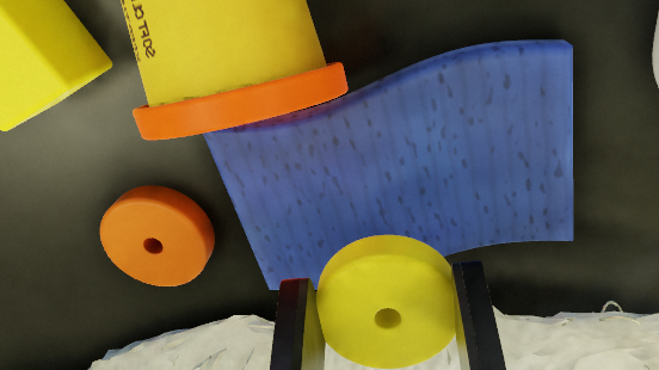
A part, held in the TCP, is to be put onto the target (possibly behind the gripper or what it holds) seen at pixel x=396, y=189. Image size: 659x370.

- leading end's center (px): (387, 291)
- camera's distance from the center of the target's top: 15.4 cm
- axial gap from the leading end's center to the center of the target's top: 35 mm
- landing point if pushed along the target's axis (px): (388, 222)

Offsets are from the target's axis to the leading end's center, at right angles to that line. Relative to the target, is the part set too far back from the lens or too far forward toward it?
Too far back from the lens, 12 mm.

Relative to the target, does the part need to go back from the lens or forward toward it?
Forward toward the lens, 12 mm.

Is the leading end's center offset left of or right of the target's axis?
left

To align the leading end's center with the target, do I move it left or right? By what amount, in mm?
3 mm right

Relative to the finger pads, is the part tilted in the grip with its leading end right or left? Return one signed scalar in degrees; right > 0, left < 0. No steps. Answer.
+1
